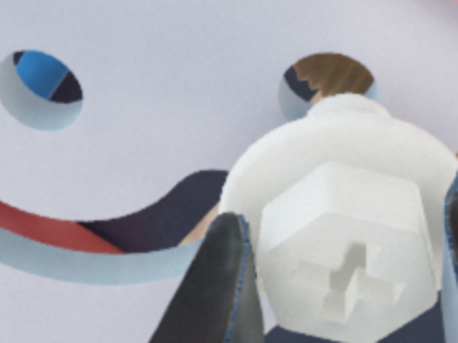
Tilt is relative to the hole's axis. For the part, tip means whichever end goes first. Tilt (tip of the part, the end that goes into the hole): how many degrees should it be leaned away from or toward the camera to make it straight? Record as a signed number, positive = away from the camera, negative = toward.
-3°
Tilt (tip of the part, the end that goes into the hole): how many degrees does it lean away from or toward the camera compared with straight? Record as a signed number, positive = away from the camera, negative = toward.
3°
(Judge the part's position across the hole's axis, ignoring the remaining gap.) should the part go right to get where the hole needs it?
no
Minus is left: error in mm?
3 mm
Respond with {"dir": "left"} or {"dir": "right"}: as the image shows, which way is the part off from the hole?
{"dir": "right"}
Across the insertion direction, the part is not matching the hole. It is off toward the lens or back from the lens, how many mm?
Back from the lens, 4 mm.
